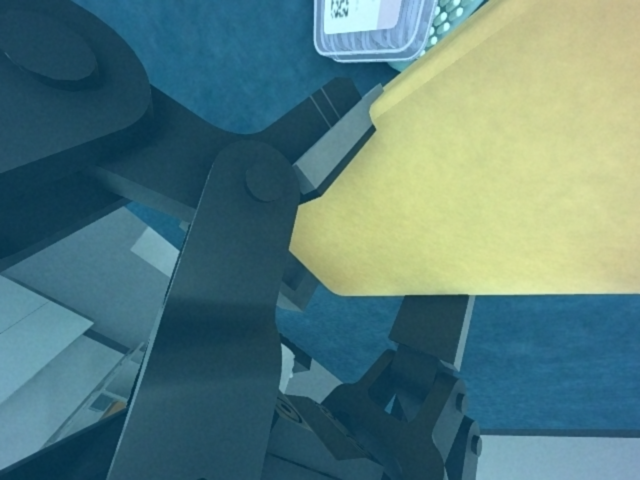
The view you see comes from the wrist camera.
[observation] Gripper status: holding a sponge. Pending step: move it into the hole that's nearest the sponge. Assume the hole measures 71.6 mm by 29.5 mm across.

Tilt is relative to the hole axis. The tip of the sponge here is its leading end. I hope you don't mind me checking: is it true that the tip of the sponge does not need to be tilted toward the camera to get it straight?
Yes
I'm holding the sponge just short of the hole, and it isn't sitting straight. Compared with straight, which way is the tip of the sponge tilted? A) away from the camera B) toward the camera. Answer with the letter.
B
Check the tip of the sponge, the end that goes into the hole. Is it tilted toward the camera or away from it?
Toward the camera
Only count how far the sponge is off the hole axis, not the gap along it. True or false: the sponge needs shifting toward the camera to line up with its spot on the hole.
False
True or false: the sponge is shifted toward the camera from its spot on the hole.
True
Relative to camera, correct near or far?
Far
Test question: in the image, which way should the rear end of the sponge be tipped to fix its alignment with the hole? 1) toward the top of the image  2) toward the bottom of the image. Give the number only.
2
